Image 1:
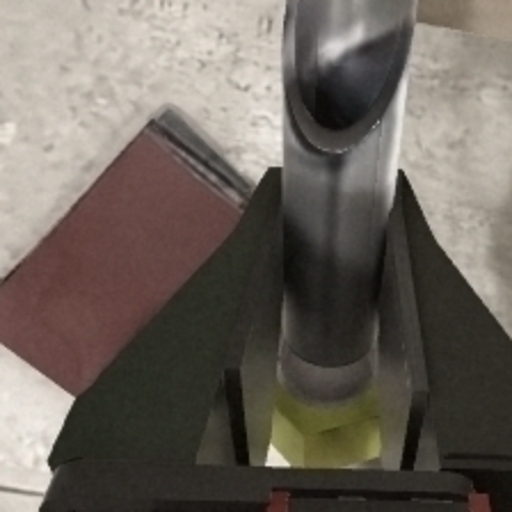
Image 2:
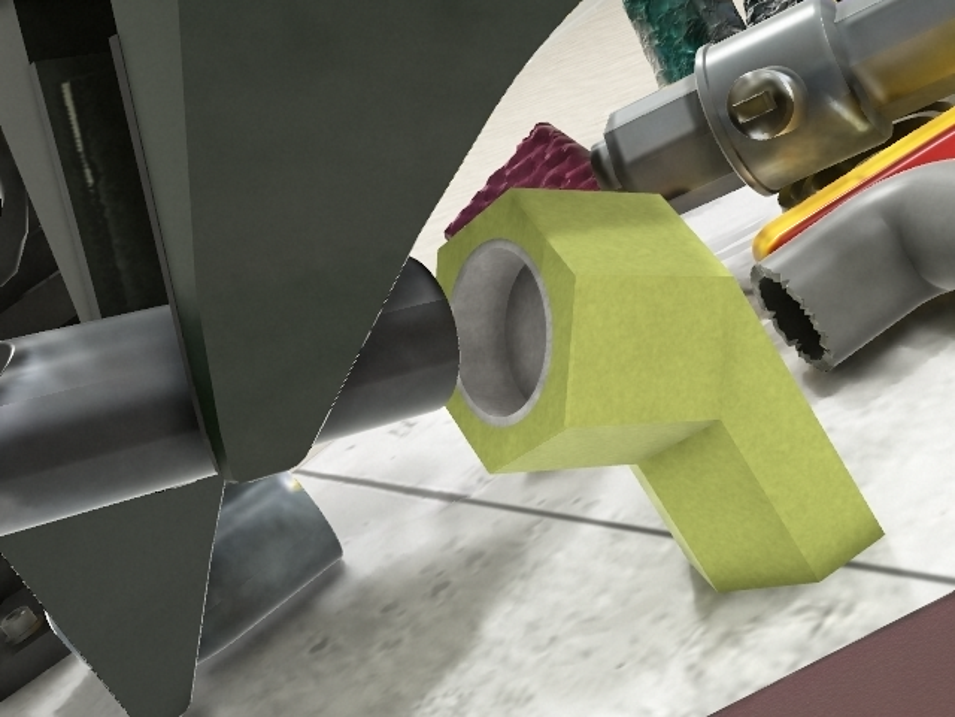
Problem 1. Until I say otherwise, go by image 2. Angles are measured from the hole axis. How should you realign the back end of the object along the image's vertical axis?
Tilt it up
